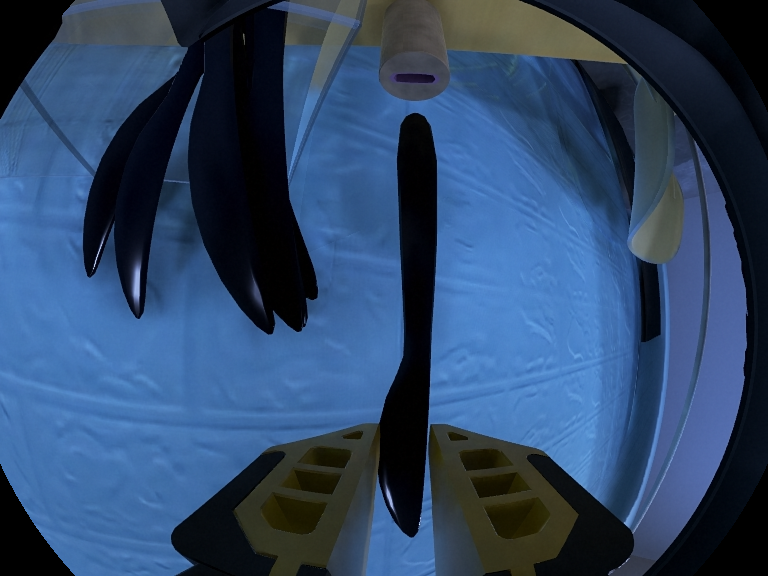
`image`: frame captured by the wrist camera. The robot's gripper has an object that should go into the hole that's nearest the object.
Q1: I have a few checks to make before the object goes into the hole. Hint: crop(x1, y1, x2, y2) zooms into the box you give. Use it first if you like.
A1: crop(290, 30, 510, 250)
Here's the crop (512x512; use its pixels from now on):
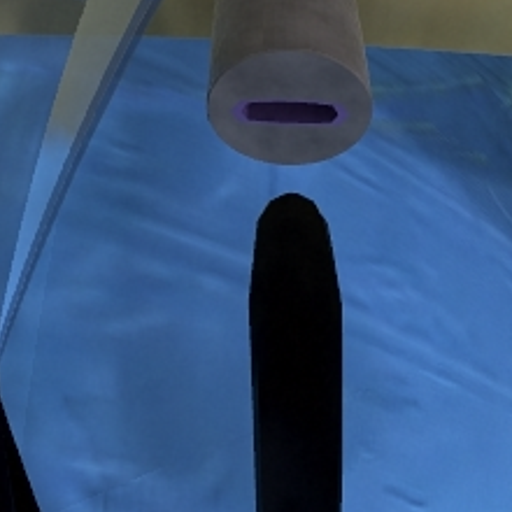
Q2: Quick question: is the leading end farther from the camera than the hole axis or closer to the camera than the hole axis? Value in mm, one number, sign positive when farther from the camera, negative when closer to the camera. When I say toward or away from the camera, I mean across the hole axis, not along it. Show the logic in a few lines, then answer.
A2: Leading end at (292, 197), hole at (289, 112)
Gap along the axis ≈ 15.7 mm
Pushed straight in, it lands at (290, 134)
Its miss has a component of 22.2 px farther from the camera
Scale that way ≈ 4.05 px/mm
Offset = 22.2 / 4.05 = 5.5 mm
Answer: 5.5
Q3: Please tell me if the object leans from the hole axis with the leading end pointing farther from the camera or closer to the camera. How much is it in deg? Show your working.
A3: If it were straight, the object would be seen about 48° from end-on
It's seen about 53° from end-on
Its rear end leans 53 - 48 = 5° farther from the camera, so its leading end points closer to the camera
Answer: Closer, 5 deg
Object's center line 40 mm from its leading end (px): (291, 425)
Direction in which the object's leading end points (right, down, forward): [0.04, -1.00, 0.06]
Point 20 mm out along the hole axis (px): (292, 195)
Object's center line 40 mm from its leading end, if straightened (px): (294, 418)
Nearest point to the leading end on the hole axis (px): (291, 175)
